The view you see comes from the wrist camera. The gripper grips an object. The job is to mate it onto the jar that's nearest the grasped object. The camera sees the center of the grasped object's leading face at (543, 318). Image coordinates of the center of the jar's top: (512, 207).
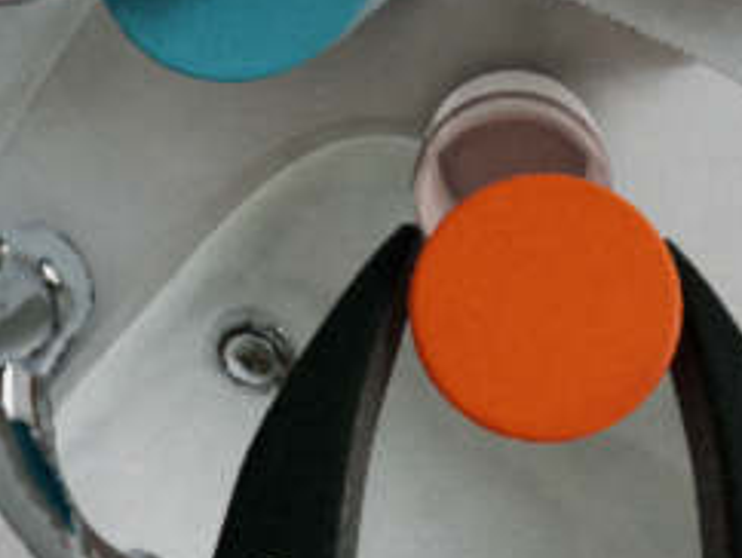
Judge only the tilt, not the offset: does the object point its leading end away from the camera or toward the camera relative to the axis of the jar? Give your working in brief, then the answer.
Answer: Leading end at (543, 318)
10 mm back along its center line: (545, 309)
If it were straight, that would be at (545, 340)
The difference has a component of 26.5 px toward the camera
At about 4.29 px/mm, that's 26.5 / 4.29 = 6.2 mm
Its rear end leans asin(6.2 / 10) = 38° that way, so its leading end points away from the camera
So: away
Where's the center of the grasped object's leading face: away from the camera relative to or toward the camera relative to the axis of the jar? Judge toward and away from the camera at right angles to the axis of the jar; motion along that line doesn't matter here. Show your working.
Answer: Leading end at (543, 318), jar at (512, 207)
Gap along the axis ≈ 34.6 mm
Pushed straight on, it lands at (539, 257)
Its miss has a component of 50.6 px away from the camera
Scale that way ≈ 3.66 px/mm
Offset = 50.6 / 3.66 = 13.8 mm
So: away
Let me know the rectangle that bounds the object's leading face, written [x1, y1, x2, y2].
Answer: [419, 200, 667, 444]
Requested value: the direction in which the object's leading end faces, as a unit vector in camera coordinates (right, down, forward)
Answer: [0.04, 0.21, 0.98]
